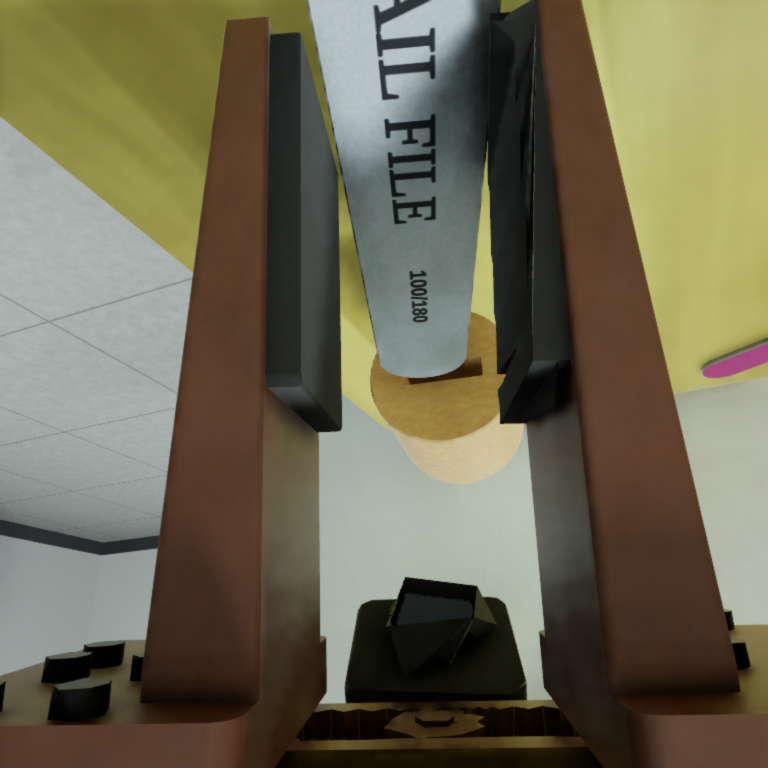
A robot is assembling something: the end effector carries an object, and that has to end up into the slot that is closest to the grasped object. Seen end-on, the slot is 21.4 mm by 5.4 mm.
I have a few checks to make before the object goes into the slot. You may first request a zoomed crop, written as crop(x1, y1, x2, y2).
crop(250, 140, 590, 480)
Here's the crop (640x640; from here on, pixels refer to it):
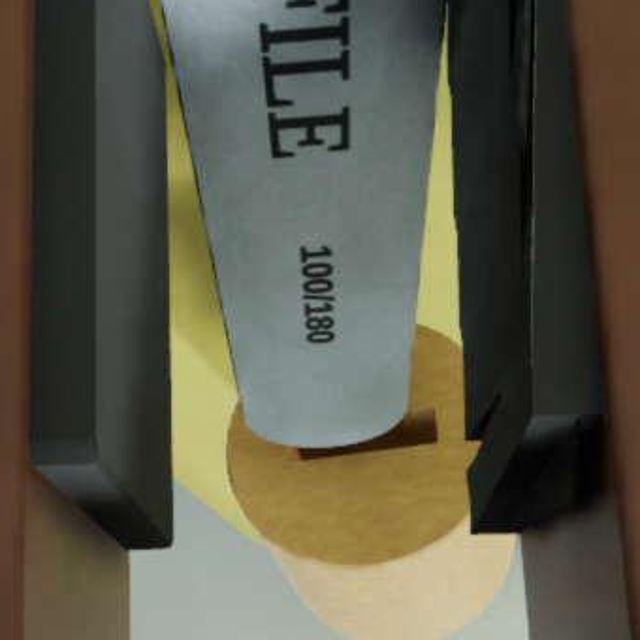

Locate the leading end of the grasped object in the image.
(325, 435)

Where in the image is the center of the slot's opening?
(360, 435)

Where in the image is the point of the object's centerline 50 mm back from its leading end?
(312, 200)

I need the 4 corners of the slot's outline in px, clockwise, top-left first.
(285, 428), (434, 408), (438, 442), (287, 462)

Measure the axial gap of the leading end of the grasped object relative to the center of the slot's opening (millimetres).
16.8 mm

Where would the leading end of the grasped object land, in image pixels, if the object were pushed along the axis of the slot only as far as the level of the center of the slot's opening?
(347, 487)

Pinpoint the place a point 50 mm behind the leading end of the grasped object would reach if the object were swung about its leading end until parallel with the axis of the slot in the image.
(222, 194)

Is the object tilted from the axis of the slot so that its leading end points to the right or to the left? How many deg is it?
Left, 8°

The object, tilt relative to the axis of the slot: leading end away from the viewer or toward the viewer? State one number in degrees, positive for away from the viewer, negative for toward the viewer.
4

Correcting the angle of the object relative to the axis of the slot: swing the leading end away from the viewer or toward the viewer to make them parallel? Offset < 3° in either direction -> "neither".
Toward

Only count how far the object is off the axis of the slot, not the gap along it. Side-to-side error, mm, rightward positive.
-4.3 mm

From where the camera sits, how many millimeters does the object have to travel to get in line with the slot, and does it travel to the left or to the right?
4.3 mm, to the right

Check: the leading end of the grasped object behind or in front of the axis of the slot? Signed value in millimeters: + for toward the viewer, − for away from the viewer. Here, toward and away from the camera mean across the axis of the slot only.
6.8
